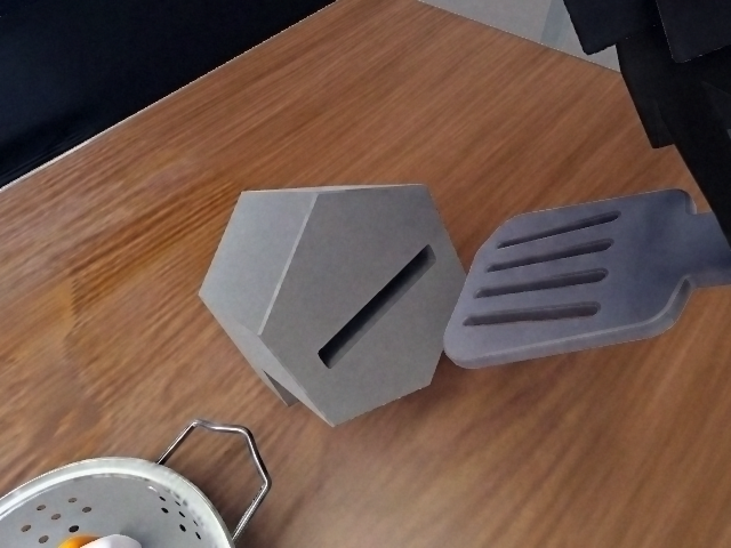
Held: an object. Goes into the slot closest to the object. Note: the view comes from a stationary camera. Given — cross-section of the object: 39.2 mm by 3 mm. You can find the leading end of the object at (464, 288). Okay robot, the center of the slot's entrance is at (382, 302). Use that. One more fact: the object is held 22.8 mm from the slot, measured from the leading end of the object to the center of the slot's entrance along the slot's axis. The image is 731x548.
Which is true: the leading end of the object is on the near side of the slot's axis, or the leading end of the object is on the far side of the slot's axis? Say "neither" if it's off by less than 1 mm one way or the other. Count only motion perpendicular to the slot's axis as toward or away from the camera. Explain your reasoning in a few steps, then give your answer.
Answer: Leading end at (464, 288), slot at (382, 302)
Gap along the axis ≈ 22.8 mm
Pushed straight in, it lands at (395, 272)
Its miss has a component of 5.0 px to the far side
Scale that way ≈ 2.96 px/mm
Offset = 5.0 / 2.96 = 1.7 mm
Answer: far side
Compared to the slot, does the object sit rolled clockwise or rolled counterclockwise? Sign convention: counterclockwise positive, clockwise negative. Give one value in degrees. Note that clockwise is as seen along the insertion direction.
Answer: 8
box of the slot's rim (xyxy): [316, 242, 437, 370]
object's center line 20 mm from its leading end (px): (552, 274)
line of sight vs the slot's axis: 41°
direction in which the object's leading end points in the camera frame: [-0.61, 0.16, 0.78]
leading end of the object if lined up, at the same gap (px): (448, 325)
